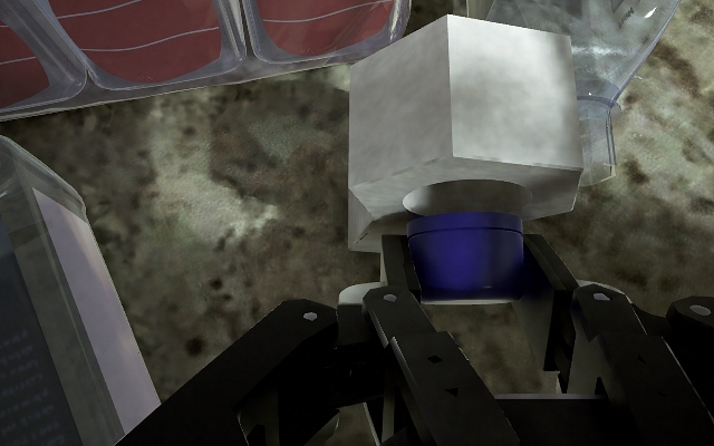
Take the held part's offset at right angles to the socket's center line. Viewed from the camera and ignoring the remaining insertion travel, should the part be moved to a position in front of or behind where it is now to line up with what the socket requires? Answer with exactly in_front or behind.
in_front

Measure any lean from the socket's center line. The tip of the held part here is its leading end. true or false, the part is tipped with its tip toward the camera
true

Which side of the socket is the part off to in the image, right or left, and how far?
Left, 1 mm

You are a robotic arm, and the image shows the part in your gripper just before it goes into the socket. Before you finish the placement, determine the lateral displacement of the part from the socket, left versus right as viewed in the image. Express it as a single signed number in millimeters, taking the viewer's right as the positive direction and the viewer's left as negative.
-1 mm
